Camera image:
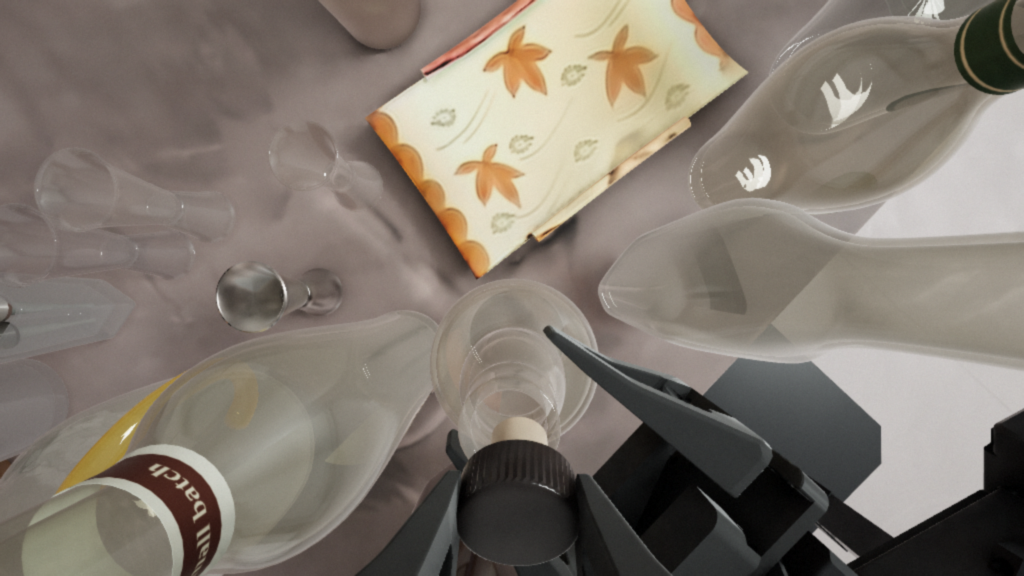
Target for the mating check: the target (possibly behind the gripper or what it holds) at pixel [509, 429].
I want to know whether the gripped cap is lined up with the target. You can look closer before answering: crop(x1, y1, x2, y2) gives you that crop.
crop(400, 346, 630, 576)
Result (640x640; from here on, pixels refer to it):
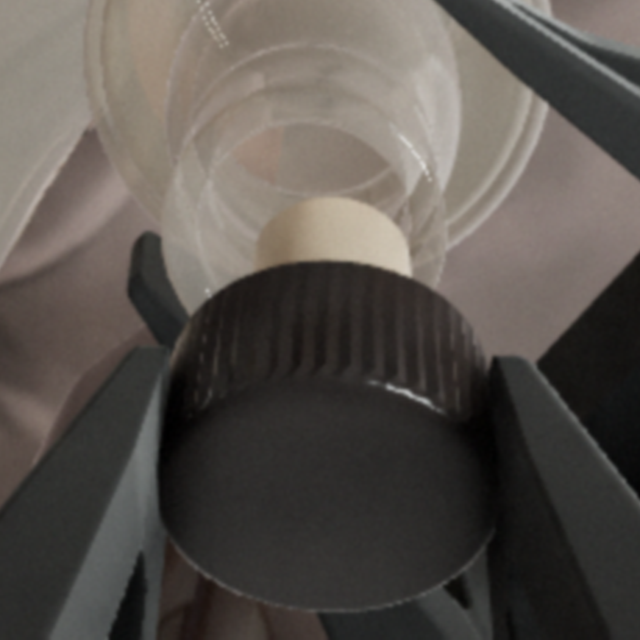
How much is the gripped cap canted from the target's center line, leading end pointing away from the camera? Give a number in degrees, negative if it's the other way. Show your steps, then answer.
Leading end at (331, 251)
20 mm back along its center line: (328, 425)
If it were straight, that would be at (331, 340)
The difference has a component of 95.3 px away from the camera
At about 11.82 px/mm, that's 95.3 / 11.82 = 8.1 mm
Its back end leans asin(8.1 / 20) = 24° that way, so its leading end points towards the camera
Final answer: -24
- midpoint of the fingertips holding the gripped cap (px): (328, 407)
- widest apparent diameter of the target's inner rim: 221 px
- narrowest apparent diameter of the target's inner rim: 217 px
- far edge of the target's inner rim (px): (298, 342)
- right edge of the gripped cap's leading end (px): (408, 254)
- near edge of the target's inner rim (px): (307, 123)
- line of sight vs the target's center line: 20°
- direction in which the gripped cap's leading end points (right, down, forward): [0.03, -0.42, 0.91]
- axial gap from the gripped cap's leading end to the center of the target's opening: 5.2 mm
